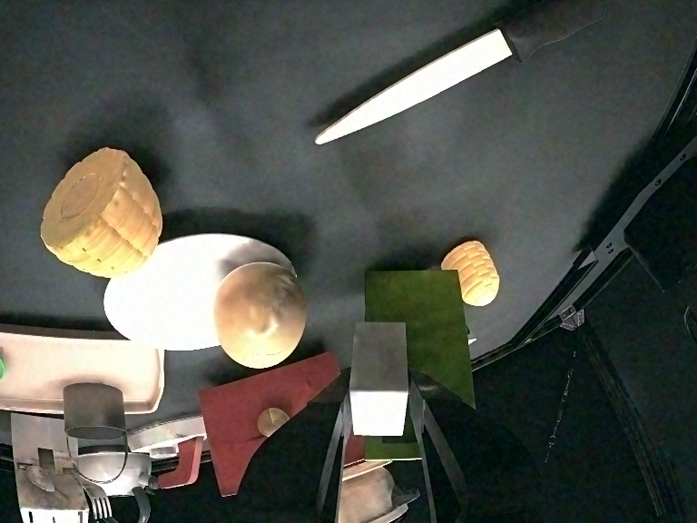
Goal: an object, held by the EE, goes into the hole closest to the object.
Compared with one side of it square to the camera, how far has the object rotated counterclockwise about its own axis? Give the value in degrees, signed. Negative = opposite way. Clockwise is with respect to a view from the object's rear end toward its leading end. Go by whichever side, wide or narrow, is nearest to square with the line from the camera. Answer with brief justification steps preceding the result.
Across its leading end, its midline runs from [356, 402] to [401, 403]
Square to the camera, that would run from [356, 402] to [401, 402]
So it's rolled about 1° clockwise
Final answer: -1
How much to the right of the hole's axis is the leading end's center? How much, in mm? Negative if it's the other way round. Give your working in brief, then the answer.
Leading end at [379, 402], hole at [404, 406]
Gap along the axis ≈ 16.4 mm
Pushed straight in, it lands at [378, 408]
Its miss has a component of 25.9 px left
Scale that way ≈ 1.99 px/mm
Offset = 25.9 / 1.99 = 13.0 mm
Final answer: -13.0
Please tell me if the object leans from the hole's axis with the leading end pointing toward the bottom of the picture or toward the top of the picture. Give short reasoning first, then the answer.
Leading end at [379, 402]
30 mm back along its center line: [379, 363]
If it were straight, that would be at [381, 389]
The difference has a component of 27.2 px toward the top of the picture
At about 2.48 px/mm, that's 27.2 / 2.48 = 11.0 mm
Its rear end leans asin(11.0 / 30) = 22° that way, so its leading end points toward the bottom of the picture
Final answer: down
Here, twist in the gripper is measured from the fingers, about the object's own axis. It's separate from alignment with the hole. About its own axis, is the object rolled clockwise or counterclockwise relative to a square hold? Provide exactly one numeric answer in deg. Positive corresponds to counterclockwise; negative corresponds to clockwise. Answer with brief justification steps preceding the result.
Across its leading end, its midline runs from [356, 402] to [401, 403]
Square in the fingers, that would run from [356, 403] to [401, 402]
So it's rolled about 2° clockwise
Final answer: -2
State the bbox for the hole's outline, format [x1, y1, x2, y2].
[380, 371, 429, 443]
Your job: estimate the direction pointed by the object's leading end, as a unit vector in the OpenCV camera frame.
[0.06, 0.82, 0.57]
